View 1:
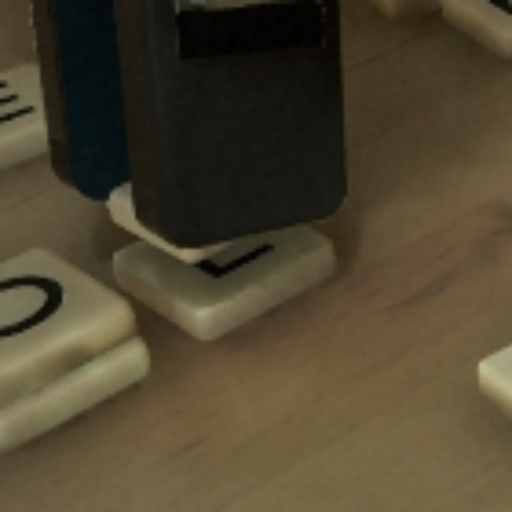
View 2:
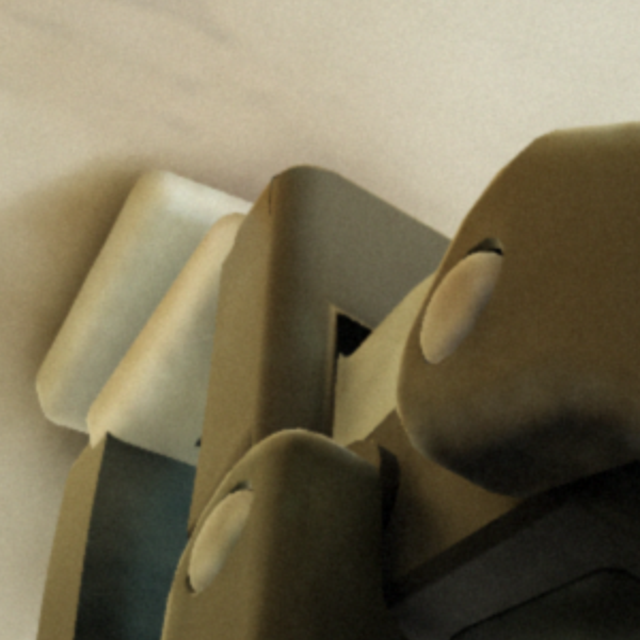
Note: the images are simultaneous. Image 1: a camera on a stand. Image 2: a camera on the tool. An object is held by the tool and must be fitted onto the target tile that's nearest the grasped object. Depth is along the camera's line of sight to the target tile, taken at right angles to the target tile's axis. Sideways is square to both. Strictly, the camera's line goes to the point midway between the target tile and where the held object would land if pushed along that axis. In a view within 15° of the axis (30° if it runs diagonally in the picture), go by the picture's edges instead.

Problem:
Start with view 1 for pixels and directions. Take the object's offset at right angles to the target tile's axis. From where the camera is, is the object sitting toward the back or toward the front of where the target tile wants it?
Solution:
front
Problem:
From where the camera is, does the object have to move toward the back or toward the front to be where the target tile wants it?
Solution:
back
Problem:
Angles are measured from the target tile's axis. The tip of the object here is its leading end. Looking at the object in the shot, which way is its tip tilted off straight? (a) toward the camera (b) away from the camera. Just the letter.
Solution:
a
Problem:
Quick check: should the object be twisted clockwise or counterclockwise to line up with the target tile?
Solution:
counterclockwise
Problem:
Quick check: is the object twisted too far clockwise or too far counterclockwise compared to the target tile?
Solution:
clockwise
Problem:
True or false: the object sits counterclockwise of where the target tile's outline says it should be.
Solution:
False.
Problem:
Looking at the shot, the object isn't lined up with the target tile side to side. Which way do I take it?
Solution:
Left
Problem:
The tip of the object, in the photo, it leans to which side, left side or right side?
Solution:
right
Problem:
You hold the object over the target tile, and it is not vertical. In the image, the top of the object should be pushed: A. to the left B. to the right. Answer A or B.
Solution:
B
